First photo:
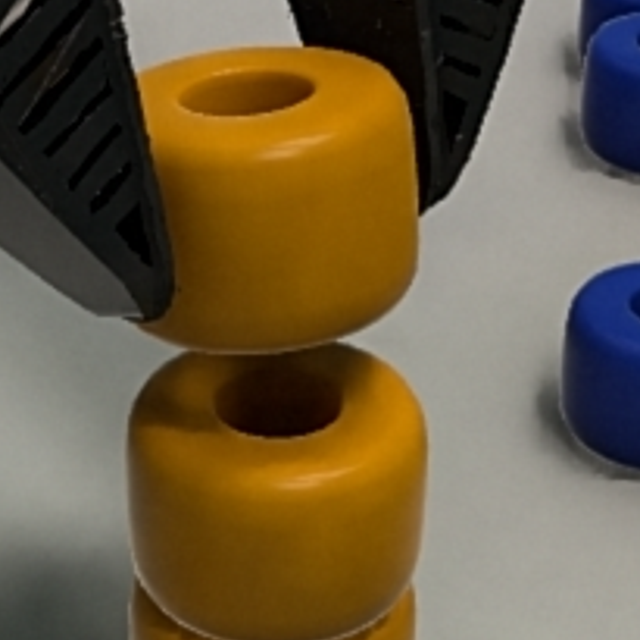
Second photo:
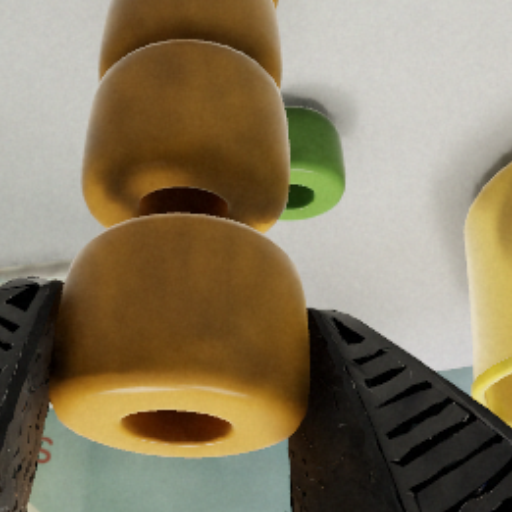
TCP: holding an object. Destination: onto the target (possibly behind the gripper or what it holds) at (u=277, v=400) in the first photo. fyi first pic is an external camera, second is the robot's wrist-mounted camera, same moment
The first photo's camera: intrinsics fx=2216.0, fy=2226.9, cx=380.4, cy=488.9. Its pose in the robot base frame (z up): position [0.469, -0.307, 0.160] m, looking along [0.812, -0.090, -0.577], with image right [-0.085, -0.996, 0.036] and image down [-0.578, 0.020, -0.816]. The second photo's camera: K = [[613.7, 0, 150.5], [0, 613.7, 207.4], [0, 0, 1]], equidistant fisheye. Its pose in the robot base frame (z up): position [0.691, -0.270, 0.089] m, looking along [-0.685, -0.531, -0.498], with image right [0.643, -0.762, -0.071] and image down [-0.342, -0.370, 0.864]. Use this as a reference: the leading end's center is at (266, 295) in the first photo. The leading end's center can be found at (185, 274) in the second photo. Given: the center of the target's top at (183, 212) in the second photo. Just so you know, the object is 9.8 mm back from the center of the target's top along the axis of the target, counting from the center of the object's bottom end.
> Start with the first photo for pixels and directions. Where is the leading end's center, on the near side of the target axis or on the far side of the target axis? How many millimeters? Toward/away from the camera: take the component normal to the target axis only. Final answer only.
far side, 2 mm
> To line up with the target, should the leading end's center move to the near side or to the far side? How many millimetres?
near side, 2 mm
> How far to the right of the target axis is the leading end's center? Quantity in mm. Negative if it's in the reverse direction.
-1
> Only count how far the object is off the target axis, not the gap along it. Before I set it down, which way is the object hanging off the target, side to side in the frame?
Left
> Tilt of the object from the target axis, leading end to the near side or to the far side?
near side
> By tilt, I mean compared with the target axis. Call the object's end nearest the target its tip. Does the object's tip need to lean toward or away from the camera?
It needs to lean away from the camera.
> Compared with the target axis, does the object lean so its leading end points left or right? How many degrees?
right, 6 deg
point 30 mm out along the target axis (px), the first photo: (280, 96)
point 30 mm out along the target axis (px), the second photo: (169, 447)
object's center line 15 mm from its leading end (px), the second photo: (178, 393)
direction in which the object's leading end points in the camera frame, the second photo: [0.08, -0.79, 0.61]
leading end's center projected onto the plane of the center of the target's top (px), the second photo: (188, 204)
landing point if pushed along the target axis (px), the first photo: (265, 388)
